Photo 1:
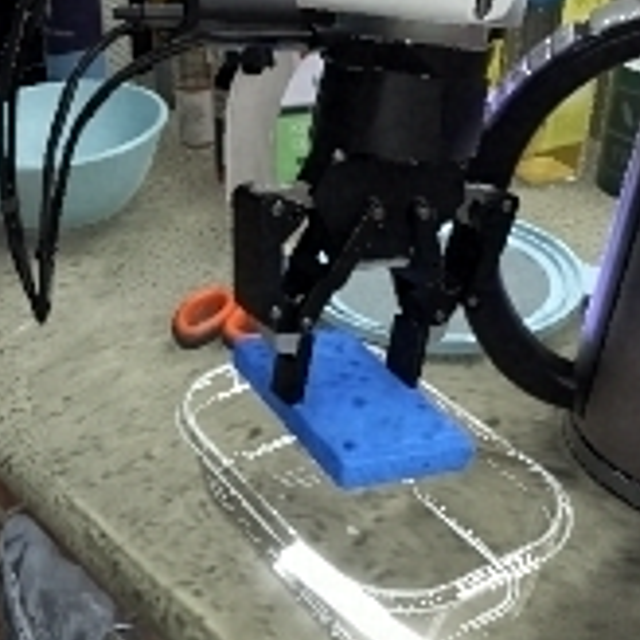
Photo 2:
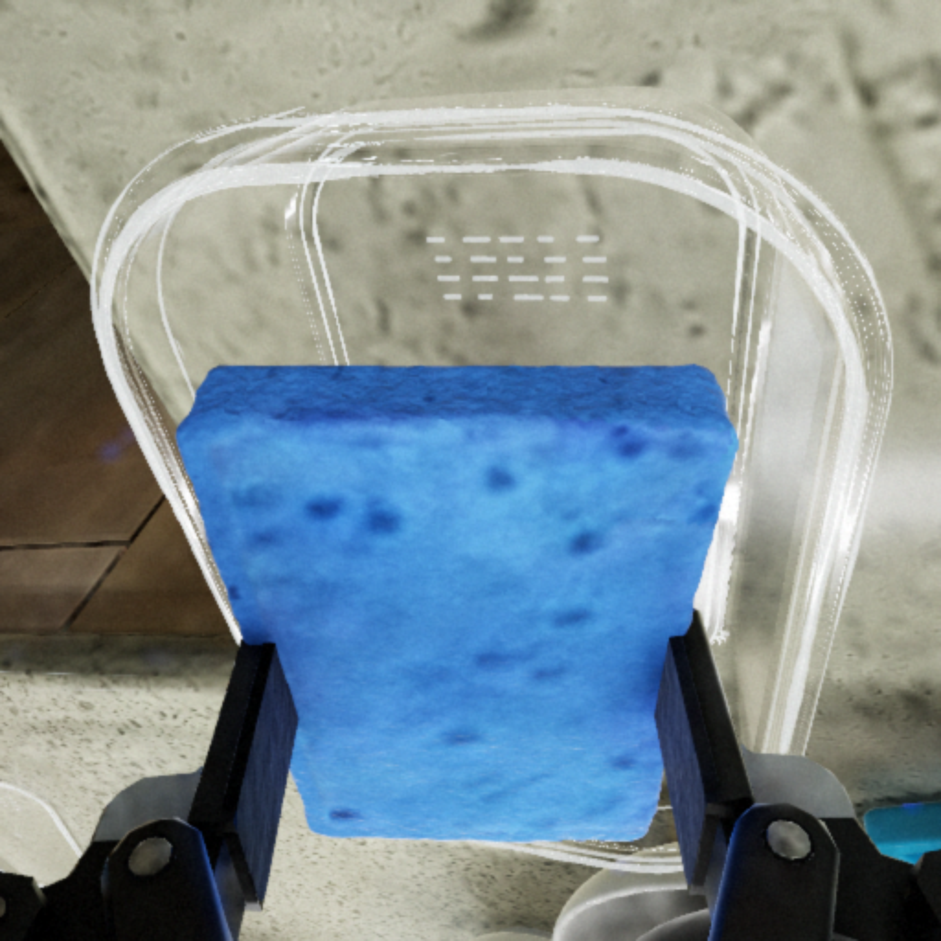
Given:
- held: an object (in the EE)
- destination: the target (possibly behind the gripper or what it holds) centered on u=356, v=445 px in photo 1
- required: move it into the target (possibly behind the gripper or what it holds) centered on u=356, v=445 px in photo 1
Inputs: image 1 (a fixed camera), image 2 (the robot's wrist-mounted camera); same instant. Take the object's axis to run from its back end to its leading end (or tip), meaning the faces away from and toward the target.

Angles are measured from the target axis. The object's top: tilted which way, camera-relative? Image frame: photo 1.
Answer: Away from the camera.
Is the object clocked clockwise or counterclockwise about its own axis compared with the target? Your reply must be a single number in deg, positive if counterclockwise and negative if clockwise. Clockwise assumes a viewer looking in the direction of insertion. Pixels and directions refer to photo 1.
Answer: -5
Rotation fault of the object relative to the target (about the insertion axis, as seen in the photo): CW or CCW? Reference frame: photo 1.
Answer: CW
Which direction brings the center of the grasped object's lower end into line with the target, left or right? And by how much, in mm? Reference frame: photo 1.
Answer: 8 mm right
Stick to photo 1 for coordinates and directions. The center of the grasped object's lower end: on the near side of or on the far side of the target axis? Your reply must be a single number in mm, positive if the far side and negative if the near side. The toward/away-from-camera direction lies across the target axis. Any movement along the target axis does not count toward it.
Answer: 13
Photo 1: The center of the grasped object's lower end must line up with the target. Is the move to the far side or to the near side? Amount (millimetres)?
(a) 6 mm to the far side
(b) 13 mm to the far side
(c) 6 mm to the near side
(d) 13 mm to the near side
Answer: d
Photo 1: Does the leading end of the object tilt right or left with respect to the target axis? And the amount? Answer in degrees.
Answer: 10° left
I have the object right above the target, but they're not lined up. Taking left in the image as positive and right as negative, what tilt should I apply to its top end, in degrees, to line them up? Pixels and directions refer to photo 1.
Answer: 10°
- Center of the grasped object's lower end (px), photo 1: [341, 413]
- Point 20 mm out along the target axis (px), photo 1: [357, 413]
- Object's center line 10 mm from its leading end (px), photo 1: [345, 396]
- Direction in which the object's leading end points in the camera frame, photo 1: [-0.09, 0.86, 0.51]
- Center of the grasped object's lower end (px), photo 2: [471, 620]
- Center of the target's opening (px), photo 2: [483, 629]
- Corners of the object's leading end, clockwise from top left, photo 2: [197, 359], [728, 354], [641, 781], [322, 777]
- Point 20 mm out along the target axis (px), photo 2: [458, 714]
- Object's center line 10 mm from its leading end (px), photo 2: [469, 667]
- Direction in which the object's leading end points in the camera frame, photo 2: [0.03, -0.66, 0.75]
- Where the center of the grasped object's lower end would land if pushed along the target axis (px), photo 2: [484, 580]
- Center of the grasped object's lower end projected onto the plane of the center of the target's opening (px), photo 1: [340, 428]
